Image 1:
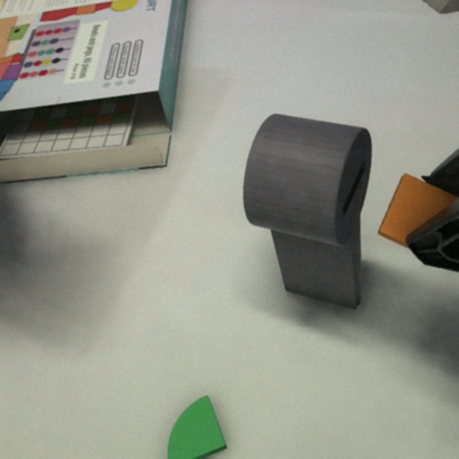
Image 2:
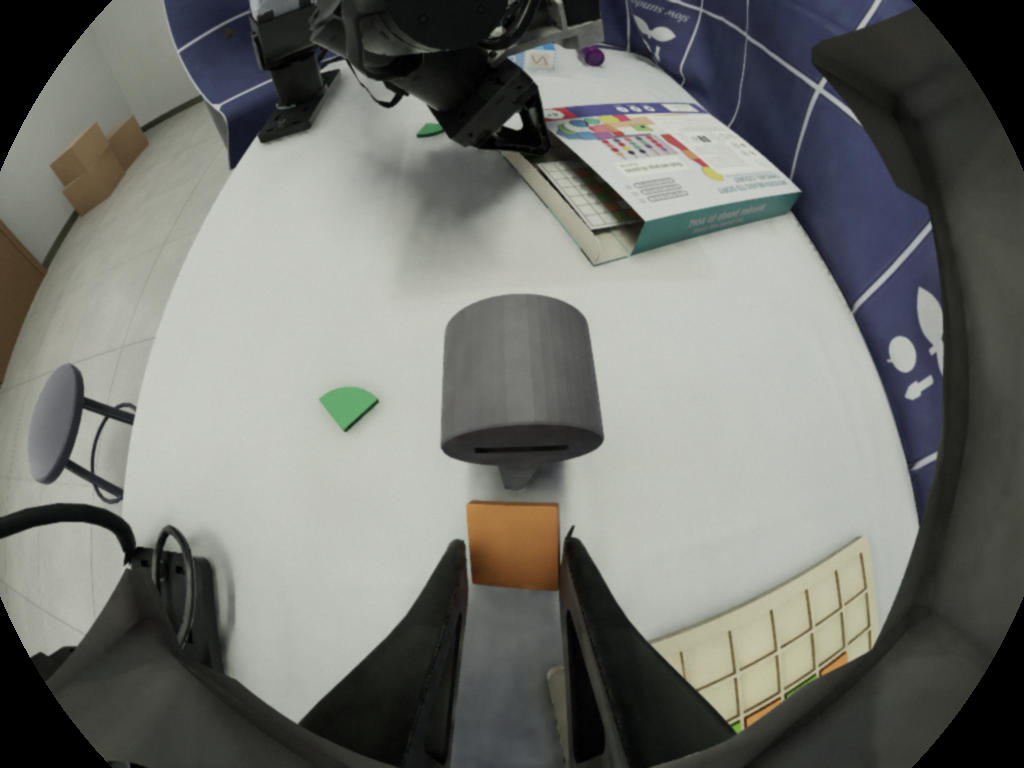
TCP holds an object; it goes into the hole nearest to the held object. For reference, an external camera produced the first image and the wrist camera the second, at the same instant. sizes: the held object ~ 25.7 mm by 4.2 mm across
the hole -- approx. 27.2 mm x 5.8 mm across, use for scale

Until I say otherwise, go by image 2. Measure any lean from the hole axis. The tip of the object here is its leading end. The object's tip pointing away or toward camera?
toward
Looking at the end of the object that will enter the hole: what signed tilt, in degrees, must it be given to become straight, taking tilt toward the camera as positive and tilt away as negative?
-22°
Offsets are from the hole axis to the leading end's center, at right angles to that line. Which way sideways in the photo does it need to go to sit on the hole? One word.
right
